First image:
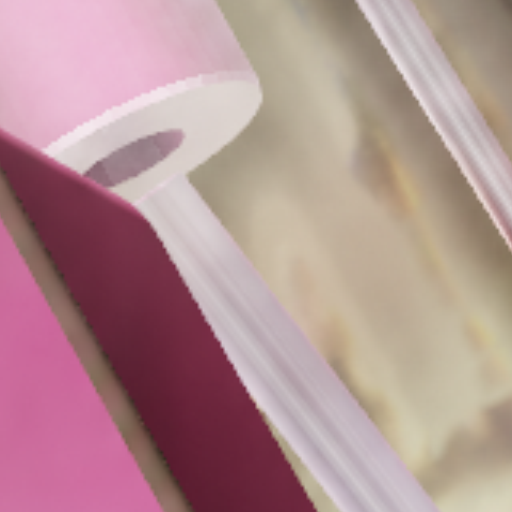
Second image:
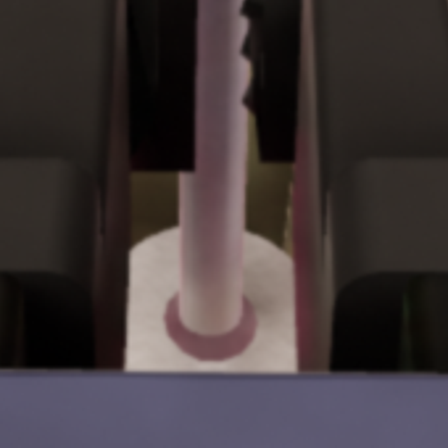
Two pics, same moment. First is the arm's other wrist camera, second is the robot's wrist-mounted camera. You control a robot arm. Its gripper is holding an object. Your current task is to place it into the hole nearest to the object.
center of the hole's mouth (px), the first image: [130, 161]
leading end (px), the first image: [148, 194]
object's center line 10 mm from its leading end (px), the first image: [252, 329]
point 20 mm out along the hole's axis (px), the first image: [292, 455]
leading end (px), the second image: [210, 315]
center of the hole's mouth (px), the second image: [210, 320]
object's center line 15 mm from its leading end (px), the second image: [211, 159]
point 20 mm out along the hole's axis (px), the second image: [234, 181]
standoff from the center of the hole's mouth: 2.5 mm
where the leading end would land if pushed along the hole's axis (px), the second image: [207, 331]
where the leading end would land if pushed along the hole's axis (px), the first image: [127, 157]
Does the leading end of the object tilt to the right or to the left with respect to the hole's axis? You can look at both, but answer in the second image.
right
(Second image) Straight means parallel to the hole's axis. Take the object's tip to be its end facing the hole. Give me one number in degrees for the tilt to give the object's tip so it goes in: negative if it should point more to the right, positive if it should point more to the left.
+7°
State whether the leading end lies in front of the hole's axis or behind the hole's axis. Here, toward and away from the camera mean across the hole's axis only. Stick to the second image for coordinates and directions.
in front
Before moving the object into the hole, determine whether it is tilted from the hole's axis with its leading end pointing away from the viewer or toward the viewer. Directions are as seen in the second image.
toward
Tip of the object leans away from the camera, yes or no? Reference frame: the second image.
No
